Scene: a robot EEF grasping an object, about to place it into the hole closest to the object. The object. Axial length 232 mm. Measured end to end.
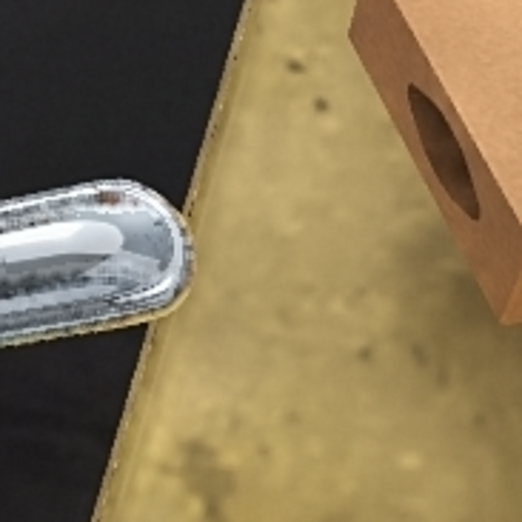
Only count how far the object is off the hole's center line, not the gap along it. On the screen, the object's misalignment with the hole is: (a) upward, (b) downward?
(b) downward

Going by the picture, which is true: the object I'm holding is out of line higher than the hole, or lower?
lower

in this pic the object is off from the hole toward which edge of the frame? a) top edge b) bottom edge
b

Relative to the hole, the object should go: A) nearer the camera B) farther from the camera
A
